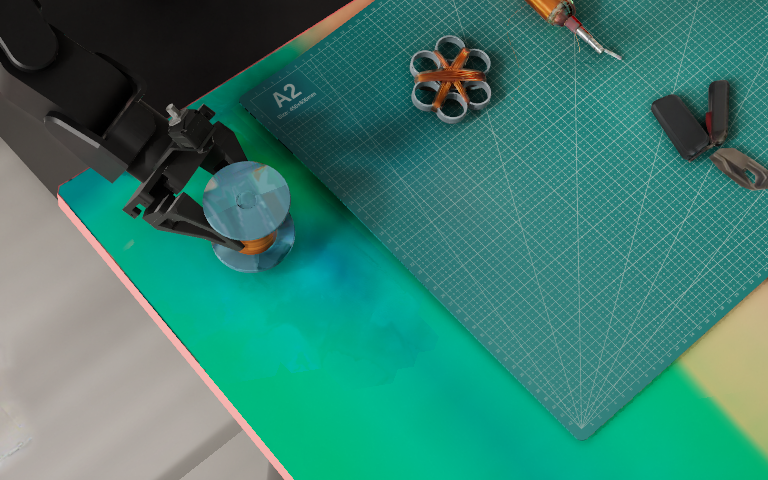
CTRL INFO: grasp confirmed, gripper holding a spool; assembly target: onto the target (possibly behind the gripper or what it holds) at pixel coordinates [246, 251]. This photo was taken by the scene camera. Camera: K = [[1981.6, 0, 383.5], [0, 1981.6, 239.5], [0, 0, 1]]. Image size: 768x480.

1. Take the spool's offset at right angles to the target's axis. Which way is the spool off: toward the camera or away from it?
Away from the camera, 5.4 mm.

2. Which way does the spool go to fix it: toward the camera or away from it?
Toward the camera, 5.4 mm.

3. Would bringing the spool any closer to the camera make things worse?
No

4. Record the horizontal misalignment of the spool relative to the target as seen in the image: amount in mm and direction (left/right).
5.2 mm right

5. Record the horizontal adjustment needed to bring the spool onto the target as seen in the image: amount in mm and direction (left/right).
5.2 mm left

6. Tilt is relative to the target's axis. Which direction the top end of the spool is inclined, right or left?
It is inclined to the left.

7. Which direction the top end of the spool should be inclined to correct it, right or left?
It should be inclined to the right.

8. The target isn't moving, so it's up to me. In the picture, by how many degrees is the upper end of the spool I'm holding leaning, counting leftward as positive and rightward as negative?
6°
